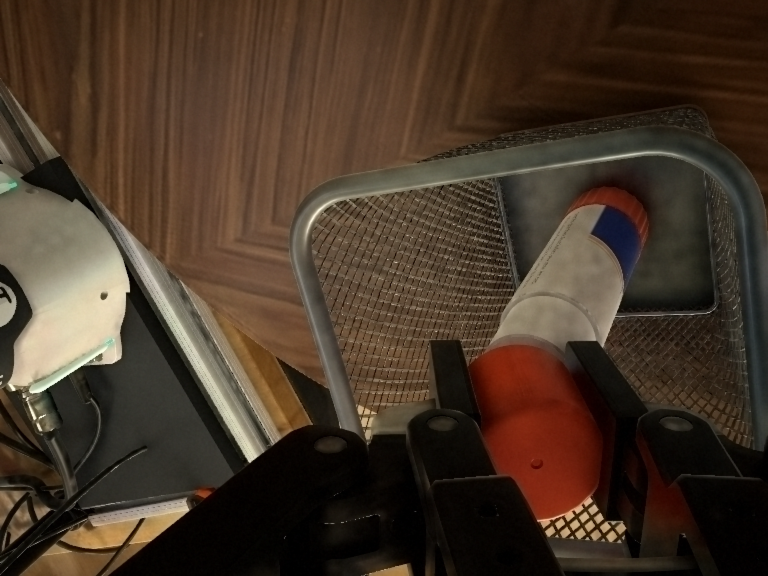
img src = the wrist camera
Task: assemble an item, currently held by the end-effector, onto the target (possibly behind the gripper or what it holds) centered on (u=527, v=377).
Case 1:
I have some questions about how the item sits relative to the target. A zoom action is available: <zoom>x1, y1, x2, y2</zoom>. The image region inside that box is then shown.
<zoom>390, 280, 630, 520</zoom>
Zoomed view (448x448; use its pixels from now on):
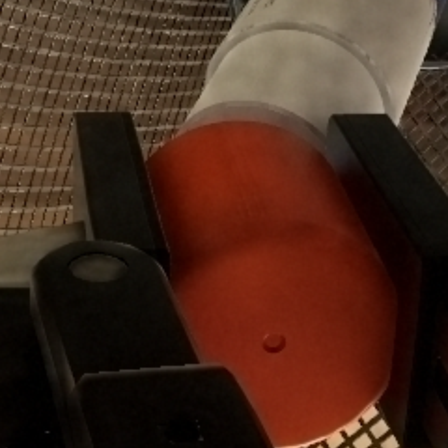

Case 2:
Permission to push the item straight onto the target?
Not yet. Tilt the item's tail end 20 degrees to the left and 17 degrees away from the viewer, pivoting on its leading end. Move the item 1 mm away from the viewer. Then slide it straight on.

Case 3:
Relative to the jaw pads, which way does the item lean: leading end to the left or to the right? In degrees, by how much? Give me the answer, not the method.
0 degrees
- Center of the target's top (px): (257, 182)
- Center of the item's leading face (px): (232, 224)
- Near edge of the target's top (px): (293, 111)
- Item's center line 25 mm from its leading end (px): (272, 338)
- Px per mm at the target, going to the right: 8.3
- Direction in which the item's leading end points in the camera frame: [0.00, -0.32, 0.95]
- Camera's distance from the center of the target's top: 17.8 cm
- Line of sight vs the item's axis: 28 degrees
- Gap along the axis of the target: 11 mm
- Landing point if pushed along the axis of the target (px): (257, 177)
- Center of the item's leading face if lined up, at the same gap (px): (232, 229)
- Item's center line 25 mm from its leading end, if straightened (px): (163, 357)
